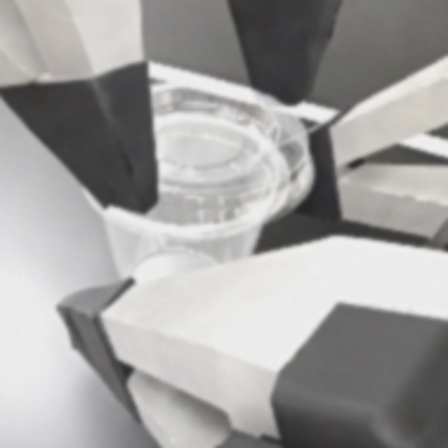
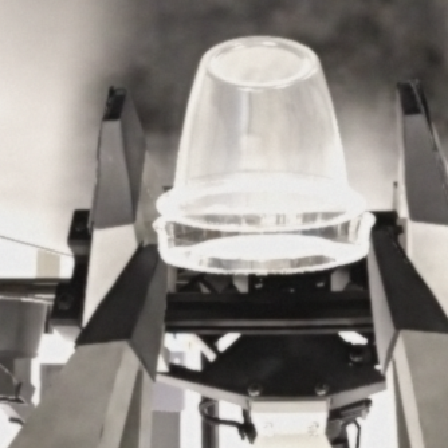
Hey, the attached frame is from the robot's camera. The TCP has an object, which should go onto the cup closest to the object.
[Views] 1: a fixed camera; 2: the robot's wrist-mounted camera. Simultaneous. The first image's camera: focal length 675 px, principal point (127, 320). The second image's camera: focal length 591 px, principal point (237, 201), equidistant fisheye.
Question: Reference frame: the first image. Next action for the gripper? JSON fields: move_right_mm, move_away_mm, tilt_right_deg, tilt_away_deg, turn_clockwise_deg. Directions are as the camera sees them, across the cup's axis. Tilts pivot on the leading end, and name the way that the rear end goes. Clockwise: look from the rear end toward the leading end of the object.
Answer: {"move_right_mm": -2.2, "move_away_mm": 1.0, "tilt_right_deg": 0, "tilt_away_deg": -1, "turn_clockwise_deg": 0}
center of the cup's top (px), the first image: (185, 167)
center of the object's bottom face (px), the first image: (196, 161)
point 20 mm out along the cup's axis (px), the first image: (190, 78)
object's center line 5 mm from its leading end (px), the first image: (197, 139)
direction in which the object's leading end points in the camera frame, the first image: [0.01, 0.69, 0.72]
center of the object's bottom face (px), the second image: (263, 226)
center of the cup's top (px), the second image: (260, 213)
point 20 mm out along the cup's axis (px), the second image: (261, 308)
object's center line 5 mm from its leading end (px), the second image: (264, 249)
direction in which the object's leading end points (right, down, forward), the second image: [-0.02, -0.97, 0.24]
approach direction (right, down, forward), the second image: [0.00, -0.97, 0.23]
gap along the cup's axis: 2.4 mm
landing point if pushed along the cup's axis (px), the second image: (263, 215)
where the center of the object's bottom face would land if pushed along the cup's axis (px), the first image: (195, 170)
